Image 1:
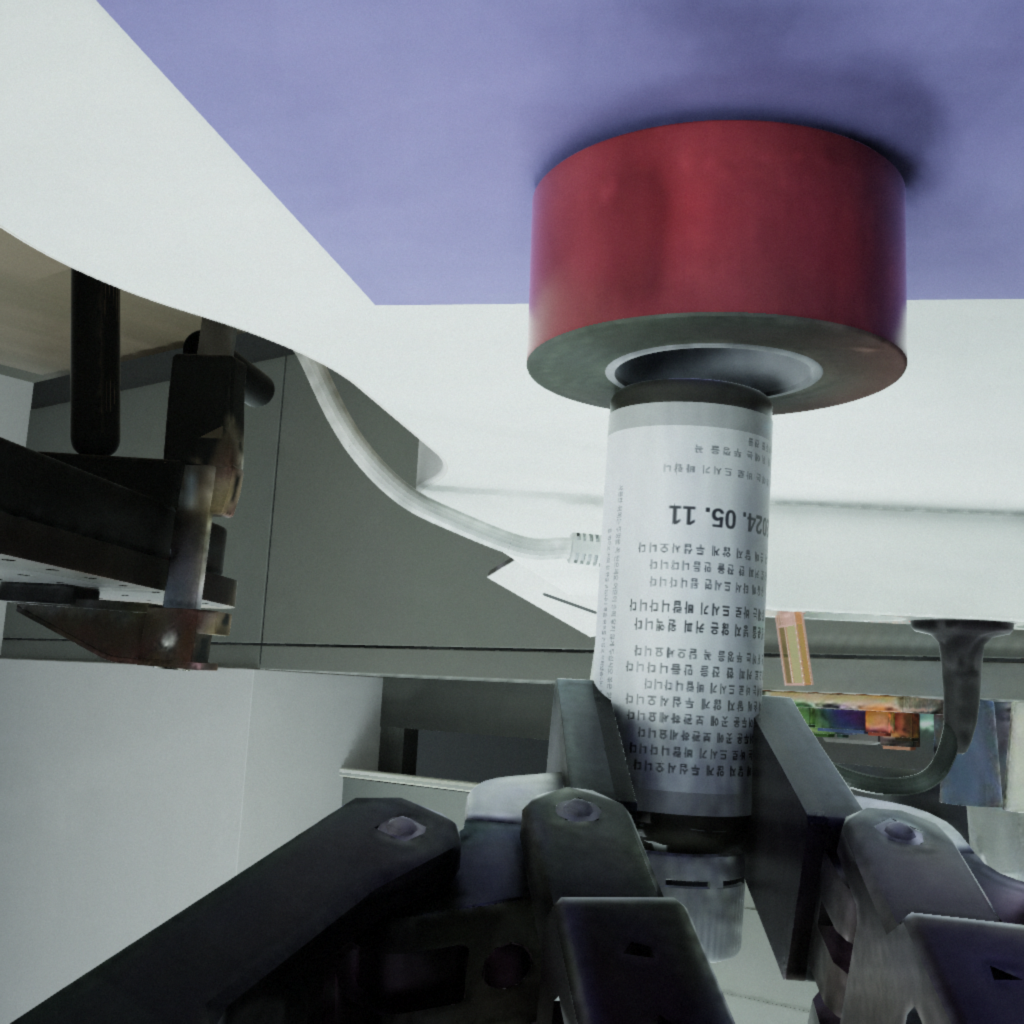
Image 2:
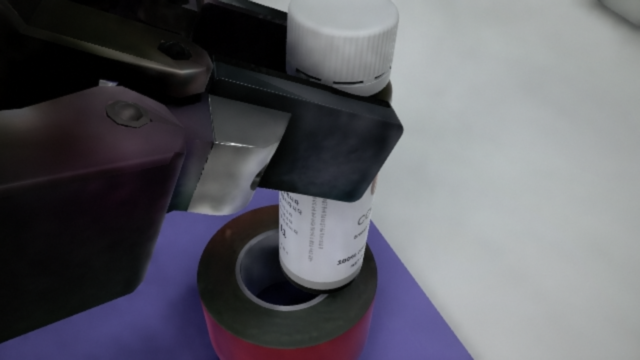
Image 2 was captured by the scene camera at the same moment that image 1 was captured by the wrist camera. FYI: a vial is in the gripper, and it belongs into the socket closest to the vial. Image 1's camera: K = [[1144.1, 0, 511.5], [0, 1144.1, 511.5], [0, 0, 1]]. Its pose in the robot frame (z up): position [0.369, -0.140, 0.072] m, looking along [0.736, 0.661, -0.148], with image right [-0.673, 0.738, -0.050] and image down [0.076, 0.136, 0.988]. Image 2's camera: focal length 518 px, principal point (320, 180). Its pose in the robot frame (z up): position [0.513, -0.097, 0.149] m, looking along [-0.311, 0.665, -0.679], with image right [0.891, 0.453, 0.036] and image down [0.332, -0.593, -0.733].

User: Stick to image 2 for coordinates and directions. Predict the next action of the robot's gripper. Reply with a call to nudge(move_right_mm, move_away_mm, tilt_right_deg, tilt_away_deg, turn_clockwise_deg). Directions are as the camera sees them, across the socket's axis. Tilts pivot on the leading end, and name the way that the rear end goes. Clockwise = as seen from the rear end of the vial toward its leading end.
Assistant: nudge(-9.5, -1.1, -1, 1, 0)
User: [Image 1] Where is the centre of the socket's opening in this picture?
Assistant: (712, 375)
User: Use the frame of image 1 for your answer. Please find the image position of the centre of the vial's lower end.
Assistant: (691, 395)
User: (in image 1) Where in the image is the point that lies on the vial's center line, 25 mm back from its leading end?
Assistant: (682, 564)
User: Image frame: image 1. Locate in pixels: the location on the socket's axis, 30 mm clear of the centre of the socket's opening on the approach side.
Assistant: (707, 590)
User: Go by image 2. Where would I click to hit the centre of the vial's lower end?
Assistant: (320, 262)
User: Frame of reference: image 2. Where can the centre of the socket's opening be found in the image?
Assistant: (287, 265)
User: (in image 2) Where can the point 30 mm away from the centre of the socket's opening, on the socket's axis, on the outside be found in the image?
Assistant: (286, 191)
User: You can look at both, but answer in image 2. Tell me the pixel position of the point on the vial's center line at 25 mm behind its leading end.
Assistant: (325, 202)
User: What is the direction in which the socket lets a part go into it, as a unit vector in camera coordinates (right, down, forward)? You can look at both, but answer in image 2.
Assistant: [-0.04, 0.73, 0.68]
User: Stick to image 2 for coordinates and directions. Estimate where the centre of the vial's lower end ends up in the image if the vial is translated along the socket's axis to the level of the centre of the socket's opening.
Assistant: (320, 263)
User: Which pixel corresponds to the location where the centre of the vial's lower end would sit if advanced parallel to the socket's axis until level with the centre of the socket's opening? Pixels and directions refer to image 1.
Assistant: (691, 392)
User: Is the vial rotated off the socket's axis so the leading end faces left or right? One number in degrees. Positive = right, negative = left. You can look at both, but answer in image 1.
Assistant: 1
